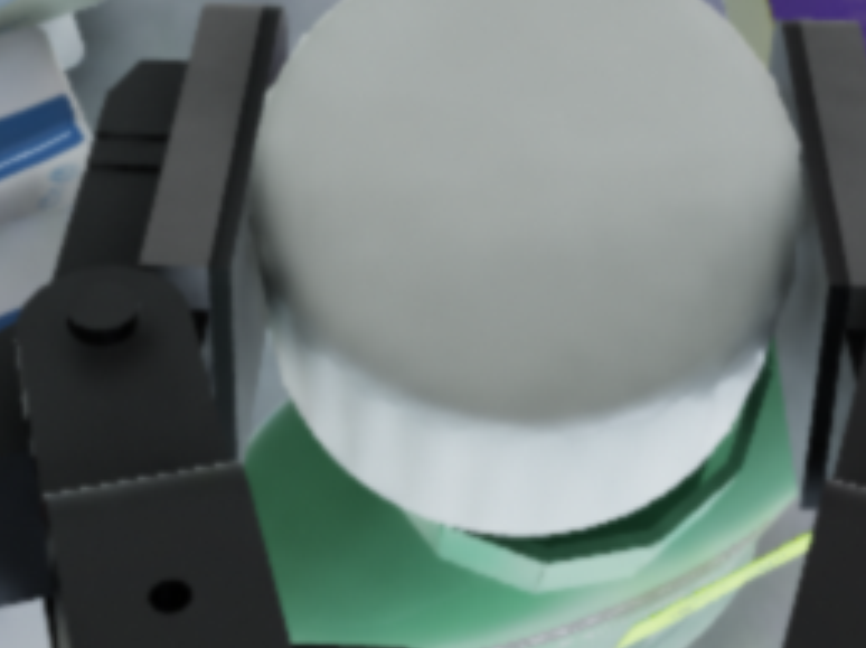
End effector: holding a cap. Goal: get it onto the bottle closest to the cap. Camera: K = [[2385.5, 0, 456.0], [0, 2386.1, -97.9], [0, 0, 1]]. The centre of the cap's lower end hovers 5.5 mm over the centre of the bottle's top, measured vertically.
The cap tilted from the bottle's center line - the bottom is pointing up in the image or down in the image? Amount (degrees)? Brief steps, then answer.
Bottom at [516, 300]
30 mm back along its center line: [530, 188]
If it were straight, that would be at [529, 219]
The difference has a component of 31.5 px up in the image
At about 12.83 px/mm, that's 31.5 / 12.83 = 2.5 mm
Its top leans asin(2.5 / 30) = 5° that way, so its bottom points down in the image
Answer: down, 5°
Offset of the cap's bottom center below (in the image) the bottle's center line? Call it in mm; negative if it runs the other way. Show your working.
Bottom at [516, 300], bottle at [563, 349]
Gap along the axis ≈ 5.5 mm
Pushed straight on, it lands at [514, 312]
Its miss has a component of 37.0 px up in the image
Scale that way ≈ 11.12 px/mm
Offset = 37.0 / 11.12 = 3.3 mm
Answer: -3.3
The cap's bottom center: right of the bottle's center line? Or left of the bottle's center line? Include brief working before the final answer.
Bottom at [516, 300], bottle at [563, 349]
Gap along the axis ≈ 5.5 mm
Pushed straight on, it lands at [514, 312]
Its miss has a component of 48.1 px left
Scale that way ≈ 11.14 px/mm
Offset = 48.1 / 11.14 = 4.3 mm
Answer: left
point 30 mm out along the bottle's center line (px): [582, 278]
